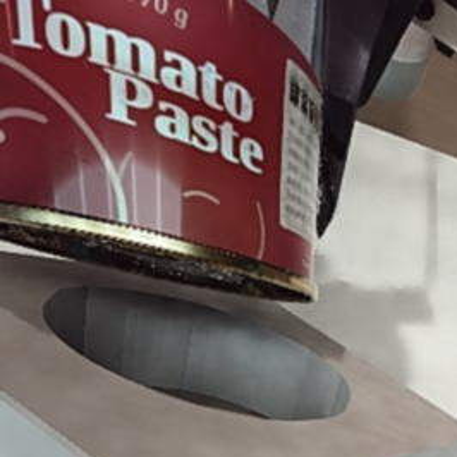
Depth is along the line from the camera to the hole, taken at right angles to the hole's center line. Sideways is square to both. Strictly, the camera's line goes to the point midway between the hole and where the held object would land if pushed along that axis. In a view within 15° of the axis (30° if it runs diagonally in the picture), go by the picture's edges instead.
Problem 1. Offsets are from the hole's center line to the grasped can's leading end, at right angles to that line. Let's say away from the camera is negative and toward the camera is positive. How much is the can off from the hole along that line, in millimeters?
+3.5 mm
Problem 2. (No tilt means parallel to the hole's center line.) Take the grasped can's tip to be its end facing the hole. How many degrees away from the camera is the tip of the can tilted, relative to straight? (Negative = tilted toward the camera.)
-21°
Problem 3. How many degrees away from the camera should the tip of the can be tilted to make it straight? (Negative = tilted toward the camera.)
21°
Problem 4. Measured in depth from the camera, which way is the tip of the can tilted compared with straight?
Toward the camera
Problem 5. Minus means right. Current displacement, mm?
11.0 mm
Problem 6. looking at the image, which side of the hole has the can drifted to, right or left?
left
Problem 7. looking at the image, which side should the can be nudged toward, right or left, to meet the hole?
right
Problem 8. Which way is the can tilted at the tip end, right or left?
Right
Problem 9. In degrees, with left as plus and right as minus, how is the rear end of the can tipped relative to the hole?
+8°
